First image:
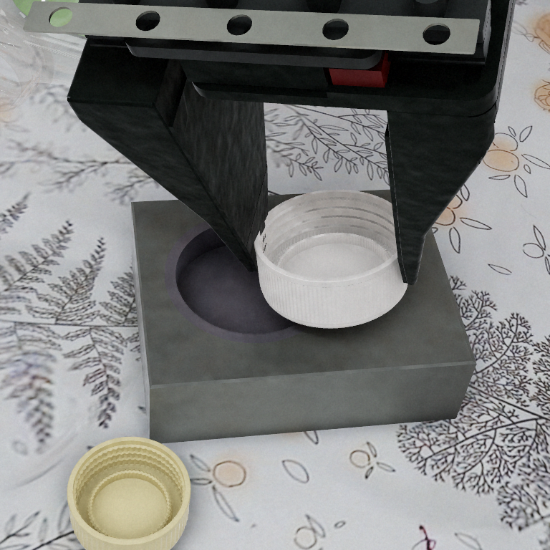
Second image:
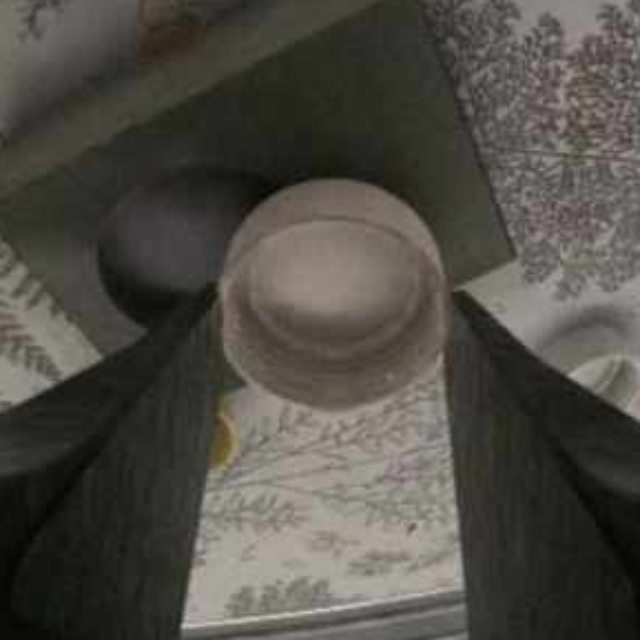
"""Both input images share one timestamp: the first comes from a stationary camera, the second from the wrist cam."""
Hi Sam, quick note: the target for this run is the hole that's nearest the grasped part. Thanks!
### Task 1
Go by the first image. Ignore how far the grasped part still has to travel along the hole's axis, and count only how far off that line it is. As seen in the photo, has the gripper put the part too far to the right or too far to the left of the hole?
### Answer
It has put it too far to the right.
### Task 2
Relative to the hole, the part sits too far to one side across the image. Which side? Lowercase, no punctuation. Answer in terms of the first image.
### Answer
right
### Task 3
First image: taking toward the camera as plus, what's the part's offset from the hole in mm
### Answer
+4.4 mm
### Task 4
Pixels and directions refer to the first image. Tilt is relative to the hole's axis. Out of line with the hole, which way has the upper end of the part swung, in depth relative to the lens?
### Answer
Away from the lens
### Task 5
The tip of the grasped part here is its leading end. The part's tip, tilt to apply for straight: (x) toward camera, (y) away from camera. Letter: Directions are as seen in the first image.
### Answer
y
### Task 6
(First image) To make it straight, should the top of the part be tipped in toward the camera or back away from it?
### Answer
It should be tipped 10 degrees in toward the camera.
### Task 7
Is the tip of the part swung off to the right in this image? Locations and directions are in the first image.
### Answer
Yes.
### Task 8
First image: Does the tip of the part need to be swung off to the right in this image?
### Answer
No.
